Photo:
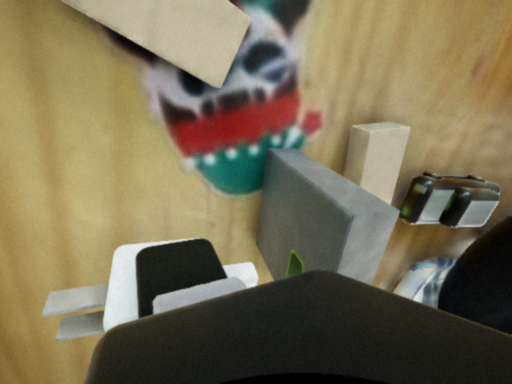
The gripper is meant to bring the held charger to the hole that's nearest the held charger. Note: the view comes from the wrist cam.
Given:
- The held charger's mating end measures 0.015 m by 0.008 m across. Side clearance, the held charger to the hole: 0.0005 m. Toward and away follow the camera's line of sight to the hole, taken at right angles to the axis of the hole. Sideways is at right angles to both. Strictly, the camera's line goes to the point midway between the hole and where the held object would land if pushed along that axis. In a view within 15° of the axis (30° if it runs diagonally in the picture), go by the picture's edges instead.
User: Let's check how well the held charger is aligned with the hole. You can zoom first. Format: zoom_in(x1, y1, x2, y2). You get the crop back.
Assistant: zoom_in(70, 84, 370, 384)
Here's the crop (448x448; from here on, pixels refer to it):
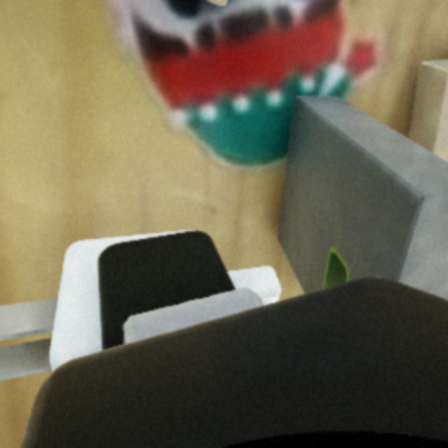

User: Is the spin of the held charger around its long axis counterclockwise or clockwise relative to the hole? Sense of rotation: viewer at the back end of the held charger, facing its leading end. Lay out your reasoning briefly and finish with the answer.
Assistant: Across its leading end, its midline runs from [268, 282] to [278, 310]
Matched to the hole, that would run from [267, 284] to [279, 308]
So it's rolled about 10° clockwise
Final answer: Clockwise

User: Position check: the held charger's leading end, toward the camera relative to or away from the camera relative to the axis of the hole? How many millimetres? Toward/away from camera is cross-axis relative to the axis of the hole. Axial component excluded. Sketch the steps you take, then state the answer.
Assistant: Leading end at [273, 295], hole at [334, 284]
Gap along the axis ≈ 17.3 mm
Pushed straight in, it lands at [338, 284]
Its miss has a component of 3.7 px toward the camera
Scale that way ≈ 1.68 px/mm
Offset = 3.7 / 1.68 = 2.2 mm
Final answer: Toward, 2.2 mm

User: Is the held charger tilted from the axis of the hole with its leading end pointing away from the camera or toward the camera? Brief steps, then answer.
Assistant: Leading end at [273, 295]
50 mm back along its center line: [21, 340]
If it were straight, that would be at [26, 336]
The difference has a component of 5.6 px toward the camera
At about 1.81 px/mm, that's 5.6 / 1.81 = 3.1 mm
Its back end leans asin(3.1 / 50) = 4° that way, so its leading end points away from the camera
Final answer: Away

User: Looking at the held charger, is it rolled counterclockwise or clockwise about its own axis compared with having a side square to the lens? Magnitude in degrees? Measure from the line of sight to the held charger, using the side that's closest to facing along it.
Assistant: Counterclockwise, 33 degrees

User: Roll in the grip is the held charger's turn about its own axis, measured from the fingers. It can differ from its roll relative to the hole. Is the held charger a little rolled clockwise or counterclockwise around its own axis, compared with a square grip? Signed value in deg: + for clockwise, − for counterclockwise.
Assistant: 10

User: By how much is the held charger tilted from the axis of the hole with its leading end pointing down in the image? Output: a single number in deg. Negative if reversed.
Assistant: -1

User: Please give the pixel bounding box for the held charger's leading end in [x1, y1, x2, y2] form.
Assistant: [262, 261, 285, 328]

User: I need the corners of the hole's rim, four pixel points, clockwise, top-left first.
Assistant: [331, 248], [348, 271], [336, 320], [322, 294]

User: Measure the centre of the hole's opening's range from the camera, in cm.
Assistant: 10.0 cm

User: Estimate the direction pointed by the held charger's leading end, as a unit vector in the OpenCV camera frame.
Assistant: [0.93, -0.03, 0.37]

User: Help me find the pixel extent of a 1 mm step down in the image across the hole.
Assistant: 4.1
